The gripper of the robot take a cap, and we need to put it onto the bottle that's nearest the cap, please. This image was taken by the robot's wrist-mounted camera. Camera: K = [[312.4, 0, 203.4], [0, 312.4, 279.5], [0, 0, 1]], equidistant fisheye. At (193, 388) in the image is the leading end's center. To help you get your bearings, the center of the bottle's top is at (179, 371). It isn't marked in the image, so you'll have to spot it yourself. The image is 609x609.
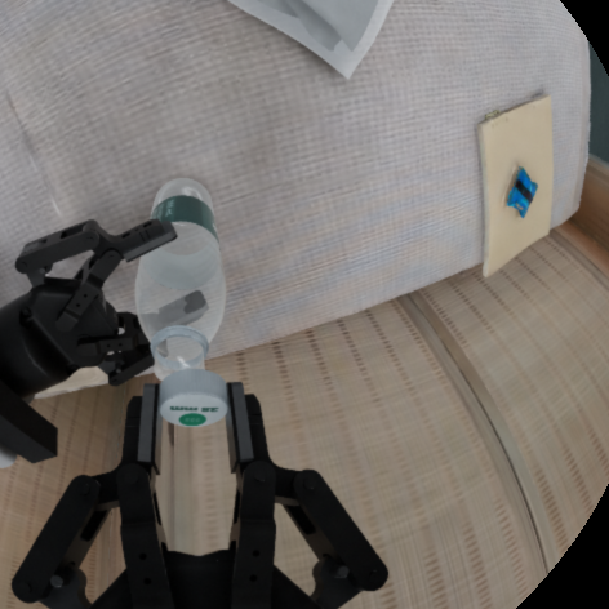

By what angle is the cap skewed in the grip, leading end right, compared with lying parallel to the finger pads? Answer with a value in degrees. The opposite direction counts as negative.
0

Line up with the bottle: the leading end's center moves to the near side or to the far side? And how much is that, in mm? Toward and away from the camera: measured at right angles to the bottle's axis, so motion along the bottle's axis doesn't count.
6 mm to the far side

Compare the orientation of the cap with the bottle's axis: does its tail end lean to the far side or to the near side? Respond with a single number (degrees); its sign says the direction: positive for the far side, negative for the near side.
0

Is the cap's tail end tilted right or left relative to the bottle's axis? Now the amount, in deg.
0 degrees

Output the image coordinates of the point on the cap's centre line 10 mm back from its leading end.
(193, 406)

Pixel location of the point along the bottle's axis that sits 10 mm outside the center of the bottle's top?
(179, 387)

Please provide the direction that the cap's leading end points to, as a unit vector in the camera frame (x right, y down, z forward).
[-0.05, -0.58, 0.81]

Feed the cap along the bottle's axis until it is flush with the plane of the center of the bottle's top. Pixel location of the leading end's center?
(192, 363)

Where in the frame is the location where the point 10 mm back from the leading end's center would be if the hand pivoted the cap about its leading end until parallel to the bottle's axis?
(193, 406)
